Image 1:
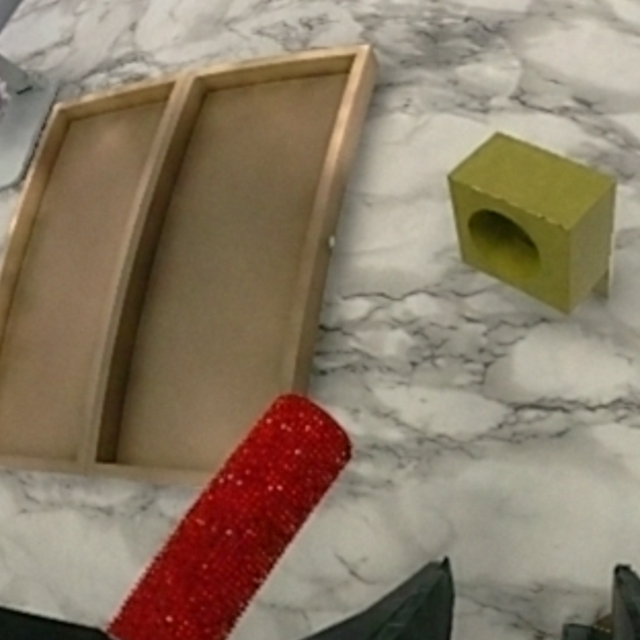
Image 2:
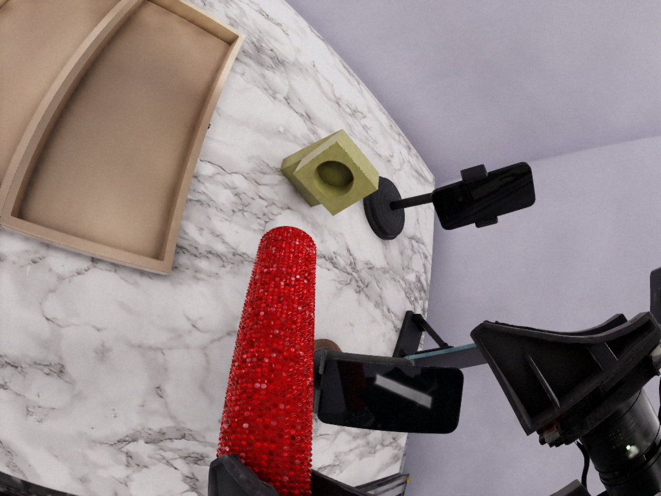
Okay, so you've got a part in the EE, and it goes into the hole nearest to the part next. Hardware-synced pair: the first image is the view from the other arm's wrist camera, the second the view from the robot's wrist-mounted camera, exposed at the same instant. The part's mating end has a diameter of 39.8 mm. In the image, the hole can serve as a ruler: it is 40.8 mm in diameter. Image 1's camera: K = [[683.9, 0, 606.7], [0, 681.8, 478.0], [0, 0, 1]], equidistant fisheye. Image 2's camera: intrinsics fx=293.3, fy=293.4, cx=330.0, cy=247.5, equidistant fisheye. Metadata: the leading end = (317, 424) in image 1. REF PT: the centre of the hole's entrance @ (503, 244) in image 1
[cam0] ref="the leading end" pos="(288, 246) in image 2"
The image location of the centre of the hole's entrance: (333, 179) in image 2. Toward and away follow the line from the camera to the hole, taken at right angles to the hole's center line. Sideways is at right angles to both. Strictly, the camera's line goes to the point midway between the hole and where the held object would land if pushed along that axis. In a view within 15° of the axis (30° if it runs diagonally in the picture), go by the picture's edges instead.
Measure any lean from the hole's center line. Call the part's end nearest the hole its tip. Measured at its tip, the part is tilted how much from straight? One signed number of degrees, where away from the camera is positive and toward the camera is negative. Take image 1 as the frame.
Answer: +10°
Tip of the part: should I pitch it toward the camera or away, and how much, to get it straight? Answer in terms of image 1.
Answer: Toward, 10°
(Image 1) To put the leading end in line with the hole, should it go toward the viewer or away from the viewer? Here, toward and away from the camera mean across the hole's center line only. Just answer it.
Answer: Toward
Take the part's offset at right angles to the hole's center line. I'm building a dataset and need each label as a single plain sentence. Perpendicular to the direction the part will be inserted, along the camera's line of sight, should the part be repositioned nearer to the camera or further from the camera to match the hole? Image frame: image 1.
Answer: It should be repositioned nearer to the camera.
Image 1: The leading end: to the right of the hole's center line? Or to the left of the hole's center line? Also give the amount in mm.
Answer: Left, 8.9 mm
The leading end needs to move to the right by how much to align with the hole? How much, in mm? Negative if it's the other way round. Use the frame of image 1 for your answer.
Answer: +8.9
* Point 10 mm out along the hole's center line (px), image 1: (490, 259)
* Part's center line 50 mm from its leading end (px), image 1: (243, 521)
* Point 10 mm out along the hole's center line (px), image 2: (331, 184)
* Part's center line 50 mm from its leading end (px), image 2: (280, 305)
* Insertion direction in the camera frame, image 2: [0.17, -0.66, 0.73]
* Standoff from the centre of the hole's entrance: 112.2 mm
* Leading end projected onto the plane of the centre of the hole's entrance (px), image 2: (320, 171)
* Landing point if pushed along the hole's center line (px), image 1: (480, 241)
